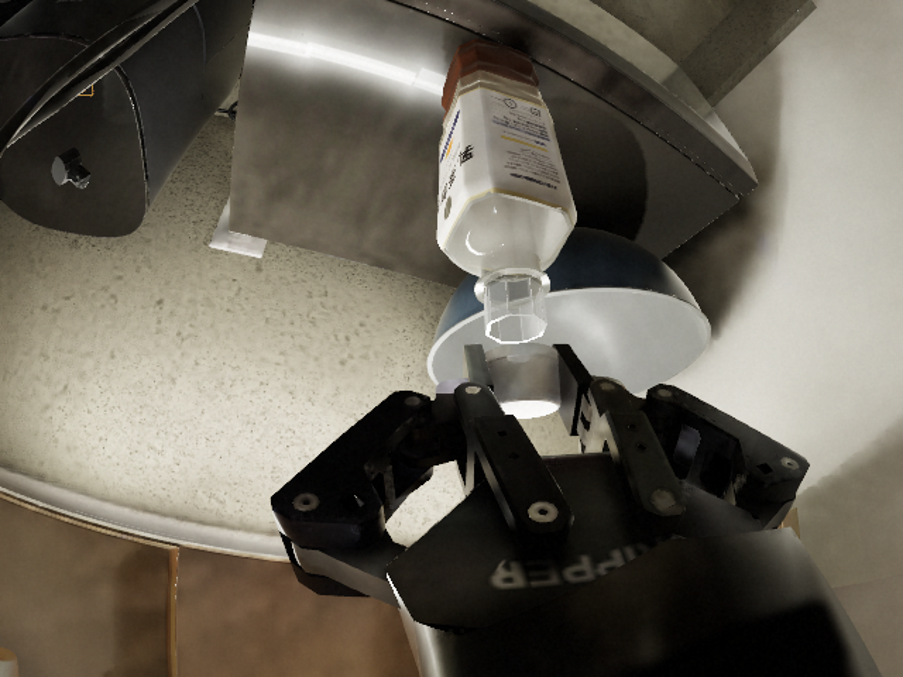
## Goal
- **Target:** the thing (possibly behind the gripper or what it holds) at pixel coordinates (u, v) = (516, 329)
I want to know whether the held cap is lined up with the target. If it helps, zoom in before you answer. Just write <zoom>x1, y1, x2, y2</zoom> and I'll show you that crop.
<zoom>400, 290, 570, 460</zoom>
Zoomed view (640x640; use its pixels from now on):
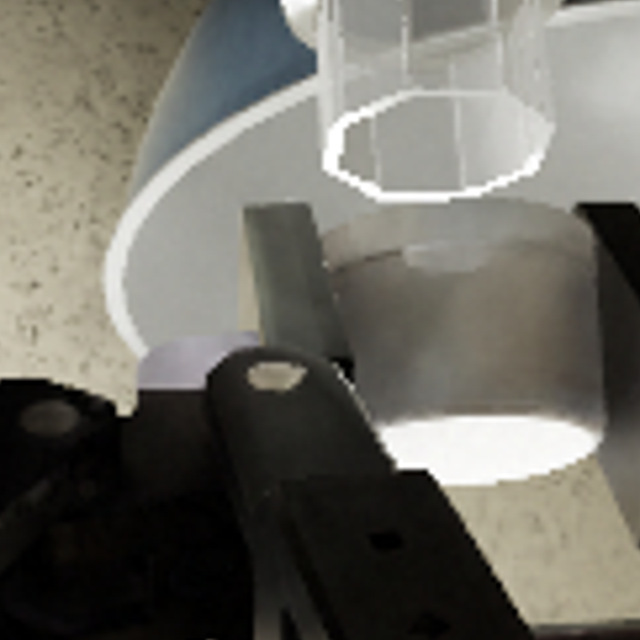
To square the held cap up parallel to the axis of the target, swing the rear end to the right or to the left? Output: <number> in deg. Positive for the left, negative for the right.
0
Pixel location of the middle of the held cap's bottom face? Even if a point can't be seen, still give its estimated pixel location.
(447, 255)
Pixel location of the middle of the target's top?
(437, 148)
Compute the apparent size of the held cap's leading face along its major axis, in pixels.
296
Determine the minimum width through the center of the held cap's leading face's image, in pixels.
109
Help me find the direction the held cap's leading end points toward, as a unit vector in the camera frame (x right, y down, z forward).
[-0.01, -0.91, 0.42]
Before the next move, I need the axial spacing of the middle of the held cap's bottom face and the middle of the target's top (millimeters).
13.0
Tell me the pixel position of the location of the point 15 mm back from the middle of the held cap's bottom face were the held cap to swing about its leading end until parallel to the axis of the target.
(456, 389)
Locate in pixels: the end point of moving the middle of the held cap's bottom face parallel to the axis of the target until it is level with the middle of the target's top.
(438, 147)
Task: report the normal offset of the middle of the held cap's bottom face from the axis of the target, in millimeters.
0.2
